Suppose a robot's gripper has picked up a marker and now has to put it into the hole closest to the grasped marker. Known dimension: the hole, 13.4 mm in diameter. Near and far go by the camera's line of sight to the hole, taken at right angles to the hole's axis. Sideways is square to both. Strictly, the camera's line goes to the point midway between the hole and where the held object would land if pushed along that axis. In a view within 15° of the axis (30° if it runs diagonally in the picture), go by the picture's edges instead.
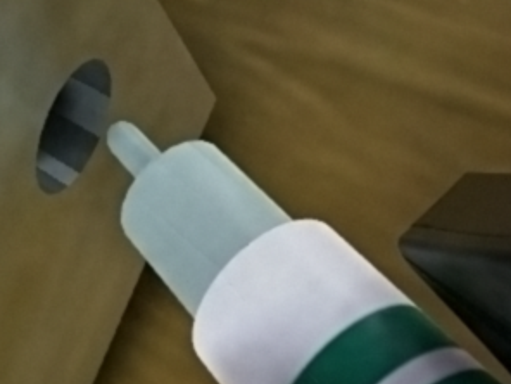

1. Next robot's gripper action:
Swing the marker's tail end 17° up in the image and 15° farther from the camera, pivoting on its leading end. Move the marker 1.6 mm down in the image and 1.2 mm closer to the camera. Then guide it straight in.
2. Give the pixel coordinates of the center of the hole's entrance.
x=75, y=126
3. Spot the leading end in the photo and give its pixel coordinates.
x=113, y=128
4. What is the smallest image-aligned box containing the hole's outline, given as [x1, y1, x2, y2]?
[36, 58, 111, 194]
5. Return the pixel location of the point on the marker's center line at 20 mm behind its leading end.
x=291, y=321
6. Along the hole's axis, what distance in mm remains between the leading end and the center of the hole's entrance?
2.8 mm
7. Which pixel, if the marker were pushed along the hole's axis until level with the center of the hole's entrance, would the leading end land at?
x=86, y=113
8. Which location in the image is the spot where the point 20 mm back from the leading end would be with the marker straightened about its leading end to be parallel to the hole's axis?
x=351, y=260
